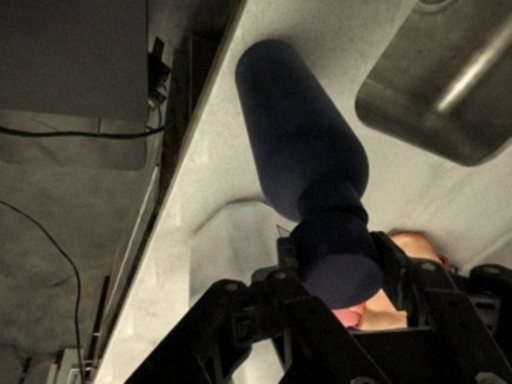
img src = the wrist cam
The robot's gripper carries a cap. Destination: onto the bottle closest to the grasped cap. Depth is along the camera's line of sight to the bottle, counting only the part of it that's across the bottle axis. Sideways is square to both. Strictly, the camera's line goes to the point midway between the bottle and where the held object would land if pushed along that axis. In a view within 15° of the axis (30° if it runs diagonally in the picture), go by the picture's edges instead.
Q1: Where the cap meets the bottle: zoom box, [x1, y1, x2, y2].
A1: [240, 180, 400, 340]
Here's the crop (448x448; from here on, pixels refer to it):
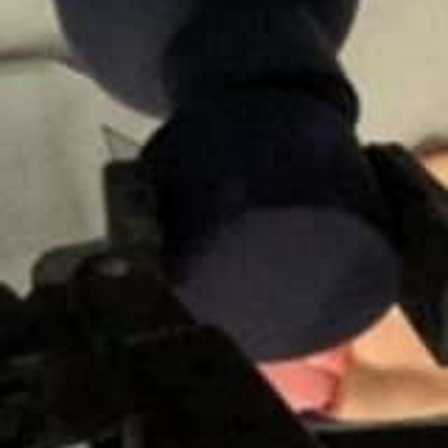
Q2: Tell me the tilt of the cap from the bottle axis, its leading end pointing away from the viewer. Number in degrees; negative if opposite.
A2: 7
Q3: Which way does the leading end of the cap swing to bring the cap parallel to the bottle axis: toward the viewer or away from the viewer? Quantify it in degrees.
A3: Toward, 7°
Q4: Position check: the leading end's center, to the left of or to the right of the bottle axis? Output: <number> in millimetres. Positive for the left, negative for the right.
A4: 7.4
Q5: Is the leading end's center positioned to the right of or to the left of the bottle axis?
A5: Left
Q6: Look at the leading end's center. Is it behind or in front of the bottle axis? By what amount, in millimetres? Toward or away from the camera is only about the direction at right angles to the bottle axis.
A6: In front, 7.1 mm
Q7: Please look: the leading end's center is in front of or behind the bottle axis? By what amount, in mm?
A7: In front, 7.1 mm
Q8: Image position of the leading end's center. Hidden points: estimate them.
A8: (245, 171)
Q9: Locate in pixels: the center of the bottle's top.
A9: (270, 132)
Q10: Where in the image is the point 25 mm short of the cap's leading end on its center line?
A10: (273, 282)
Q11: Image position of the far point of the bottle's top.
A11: (290, 182)
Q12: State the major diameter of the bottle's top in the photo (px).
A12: 185 px
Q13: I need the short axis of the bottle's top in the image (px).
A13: 112 px
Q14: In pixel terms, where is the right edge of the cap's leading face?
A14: (358, 137)
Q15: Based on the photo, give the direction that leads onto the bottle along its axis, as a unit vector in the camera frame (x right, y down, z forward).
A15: [-0.15, -0.66, 0.73]
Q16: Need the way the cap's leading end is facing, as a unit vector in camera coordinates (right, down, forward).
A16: [-0.01, -0.61, 0.79]
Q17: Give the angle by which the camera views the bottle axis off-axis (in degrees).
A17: 53°
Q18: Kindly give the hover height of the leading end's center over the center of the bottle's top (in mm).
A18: 11.7 mm
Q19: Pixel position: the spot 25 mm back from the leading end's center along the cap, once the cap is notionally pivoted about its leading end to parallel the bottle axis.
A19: (291, 287)
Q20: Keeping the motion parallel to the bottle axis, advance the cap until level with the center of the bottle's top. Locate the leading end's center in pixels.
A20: (226, 125)
